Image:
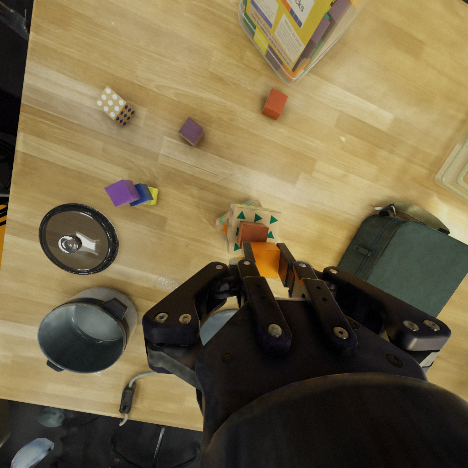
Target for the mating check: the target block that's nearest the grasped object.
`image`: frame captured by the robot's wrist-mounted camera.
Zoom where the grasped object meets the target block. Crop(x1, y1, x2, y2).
crop(200, 190, 300, 290)
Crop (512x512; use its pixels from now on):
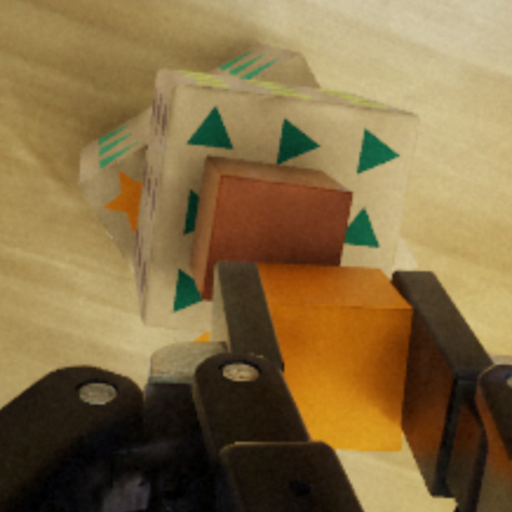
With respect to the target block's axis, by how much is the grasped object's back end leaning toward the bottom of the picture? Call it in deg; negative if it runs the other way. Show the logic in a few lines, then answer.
Leading end at (308, 328)
20 mm back along its center line: (327, 367)
If it were straight, that would be at (333, 367)
The difference has a component of 0.3 px toward the bottom of the picture
At about 5.55 px/mm, that's 0.3 / 5.55 = 0.1 mm
Its back end leans asin(0.1 / 20) = 0° that way
So: 0
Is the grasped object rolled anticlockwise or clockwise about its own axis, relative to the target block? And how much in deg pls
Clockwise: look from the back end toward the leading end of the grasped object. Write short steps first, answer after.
Across its leading end, its midline runs from (241, 326) to (374, 331)
Matched to the target block, that would run from (242, 319) to (373, 337)
So it's rolled about 6° anticlockwise
So: Anticlockwise, 6°
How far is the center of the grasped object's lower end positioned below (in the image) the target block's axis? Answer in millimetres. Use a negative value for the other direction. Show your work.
Leading end at (308, 328), target block at (277, 247)
Gap along the axis ≈ 3.4 mm
Pushed straight on, it lands at (304, 323)
Its miss has a component of 76.7 px toward the bottom of the picture
Scale that way ≈ 5.02 px/mm
Offset = 76.7 / 5.02 = 15.3 mm
So: 15.3
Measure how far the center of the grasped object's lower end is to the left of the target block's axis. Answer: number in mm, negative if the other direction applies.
-5.7
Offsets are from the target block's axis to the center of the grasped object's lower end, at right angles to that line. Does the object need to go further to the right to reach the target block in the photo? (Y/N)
N
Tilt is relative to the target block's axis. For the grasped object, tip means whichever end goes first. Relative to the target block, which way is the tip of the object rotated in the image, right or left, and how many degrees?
Right, 3 degrees
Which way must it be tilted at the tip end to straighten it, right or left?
left
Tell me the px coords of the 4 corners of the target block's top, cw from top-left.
(220, 173), (355, 192), (331, 316), (200, 301)
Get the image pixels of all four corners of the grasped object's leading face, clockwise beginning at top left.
(246, 261), (381, 267), (368, 393), (237, 388)
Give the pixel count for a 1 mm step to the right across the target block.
5.2
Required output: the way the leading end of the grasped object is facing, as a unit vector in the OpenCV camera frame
[-0.02, -0.22, 0.97]
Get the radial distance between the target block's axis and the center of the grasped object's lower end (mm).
16.3 mm
